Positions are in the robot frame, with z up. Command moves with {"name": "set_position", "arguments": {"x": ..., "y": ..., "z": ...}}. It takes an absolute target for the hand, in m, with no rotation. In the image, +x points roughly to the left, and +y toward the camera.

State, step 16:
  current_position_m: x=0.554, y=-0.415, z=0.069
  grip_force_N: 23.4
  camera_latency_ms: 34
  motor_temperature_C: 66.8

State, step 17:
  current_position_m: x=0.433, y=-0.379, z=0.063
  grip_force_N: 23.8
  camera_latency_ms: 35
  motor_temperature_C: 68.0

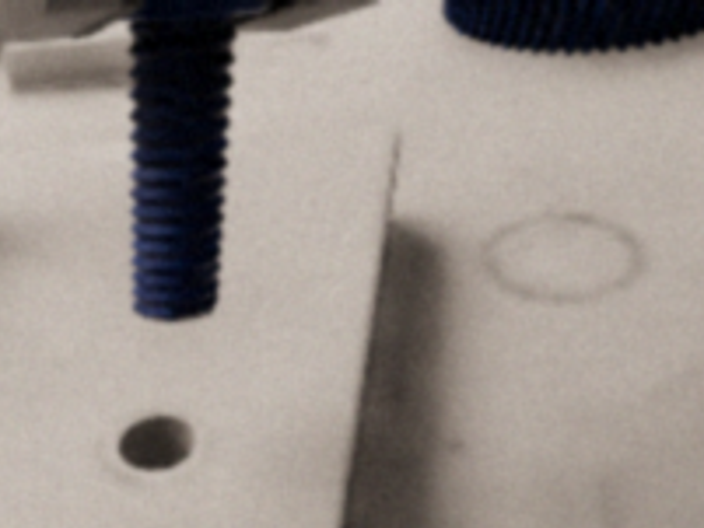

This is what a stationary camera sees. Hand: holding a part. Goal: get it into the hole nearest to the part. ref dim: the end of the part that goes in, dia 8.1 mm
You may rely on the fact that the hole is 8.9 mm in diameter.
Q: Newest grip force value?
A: 23.8 N

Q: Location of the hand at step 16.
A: x=0.554, y=-0.415, z=0.069

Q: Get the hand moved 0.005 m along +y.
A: {"name": "set_position", "arguments": {"x": 0.433, "y": -0.374, "z": 0.063}}

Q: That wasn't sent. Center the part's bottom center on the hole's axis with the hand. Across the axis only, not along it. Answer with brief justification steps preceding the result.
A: Now at x=0.433, y=-0.379, z=0.063
Move by x=0.003, y=-0.001, z=0.000
x: 0.433 + 0.003 = 0.436
y: -0.379 - 0.001 = -0.380
z: 0.063 + 0.000 = 0.063
So: {"name": "set_position", "arguments": {"x": 0.436, "y": -0.380, "z": 0.063}}
